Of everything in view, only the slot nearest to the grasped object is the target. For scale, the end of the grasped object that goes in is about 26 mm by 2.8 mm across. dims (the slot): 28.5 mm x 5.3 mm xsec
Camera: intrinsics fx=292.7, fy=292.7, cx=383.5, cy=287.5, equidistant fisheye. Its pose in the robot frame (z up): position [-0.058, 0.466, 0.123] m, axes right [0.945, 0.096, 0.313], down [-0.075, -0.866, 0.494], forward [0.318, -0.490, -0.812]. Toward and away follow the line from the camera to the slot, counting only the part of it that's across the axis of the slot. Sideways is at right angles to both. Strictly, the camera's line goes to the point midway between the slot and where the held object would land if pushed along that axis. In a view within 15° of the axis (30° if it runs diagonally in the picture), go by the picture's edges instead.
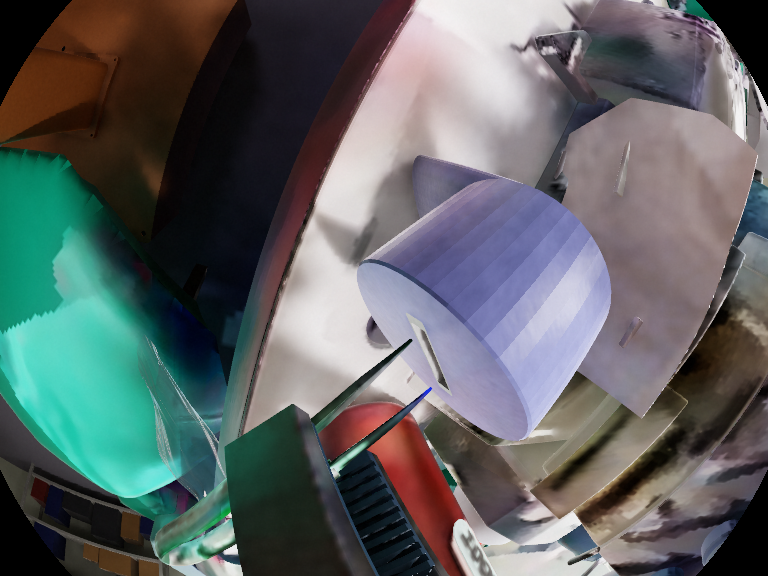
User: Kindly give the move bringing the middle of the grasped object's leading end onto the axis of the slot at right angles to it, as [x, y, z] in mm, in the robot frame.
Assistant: [-0.8, 3.4, 3.0]
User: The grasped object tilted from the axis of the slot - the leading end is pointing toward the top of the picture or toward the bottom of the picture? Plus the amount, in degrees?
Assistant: Up, 0.3°
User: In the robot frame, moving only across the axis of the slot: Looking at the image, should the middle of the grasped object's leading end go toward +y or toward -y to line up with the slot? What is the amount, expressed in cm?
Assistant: +y, 0.3 cm
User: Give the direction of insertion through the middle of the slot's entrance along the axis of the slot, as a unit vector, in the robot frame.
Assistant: [0.84, 0.45, -0.29]
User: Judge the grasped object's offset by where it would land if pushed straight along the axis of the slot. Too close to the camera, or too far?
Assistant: Too far.
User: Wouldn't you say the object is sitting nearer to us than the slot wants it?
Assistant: No
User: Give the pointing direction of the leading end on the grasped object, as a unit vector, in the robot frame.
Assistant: [0.84, 0.47, -0.29]
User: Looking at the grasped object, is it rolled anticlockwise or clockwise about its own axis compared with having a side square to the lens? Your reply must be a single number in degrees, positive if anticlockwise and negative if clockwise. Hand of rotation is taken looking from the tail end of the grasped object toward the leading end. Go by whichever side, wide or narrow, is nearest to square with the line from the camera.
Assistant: 33.8
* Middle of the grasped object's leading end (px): (424, 364)
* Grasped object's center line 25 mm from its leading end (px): (357, 424)
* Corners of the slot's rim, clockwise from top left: (410, 321), (424, 331), (449, 391), (437, 381)
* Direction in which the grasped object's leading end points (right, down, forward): [0.75, -0.61, 0.27]
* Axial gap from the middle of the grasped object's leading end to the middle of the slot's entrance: 0.1 cm
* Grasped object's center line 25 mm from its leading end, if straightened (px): (356, 423)
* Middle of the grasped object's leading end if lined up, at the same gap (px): (429, 363)
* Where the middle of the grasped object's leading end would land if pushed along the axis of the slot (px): (427, 361)
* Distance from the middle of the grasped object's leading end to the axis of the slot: 0.5 cm
